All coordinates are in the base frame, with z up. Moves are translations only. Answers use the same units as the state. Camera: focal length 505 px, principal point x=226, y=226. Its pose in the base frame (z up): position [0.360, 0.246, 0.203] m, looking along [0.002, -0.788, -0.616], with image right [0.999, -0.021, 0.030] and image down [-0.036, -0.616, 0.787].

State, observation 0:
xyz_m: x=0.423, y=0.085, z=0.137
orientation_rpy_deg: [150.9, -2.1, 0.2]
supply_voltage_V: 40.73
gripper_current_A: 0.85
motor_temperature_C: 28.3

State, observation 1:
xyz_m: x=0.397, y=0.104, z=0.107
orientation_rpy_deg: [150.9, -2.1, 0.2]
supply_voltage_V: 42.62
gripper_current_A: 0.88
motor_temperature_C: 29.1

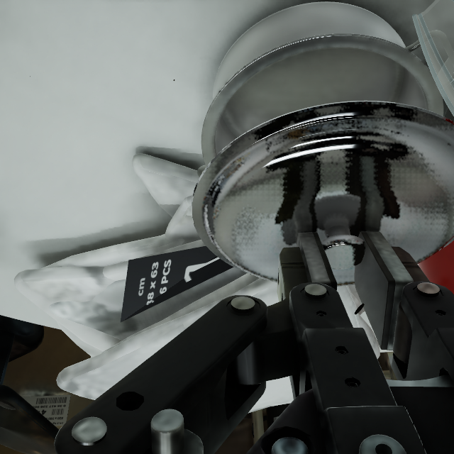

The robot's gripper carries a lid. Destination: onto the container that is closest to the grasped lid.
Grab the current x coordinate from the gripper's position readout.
0.397

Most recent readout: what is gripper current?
0.88 A

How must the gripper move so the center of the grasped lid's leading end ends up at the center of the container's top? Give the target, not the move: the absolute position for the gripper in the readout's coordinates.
x=0.401, y=0.089, z=0.057
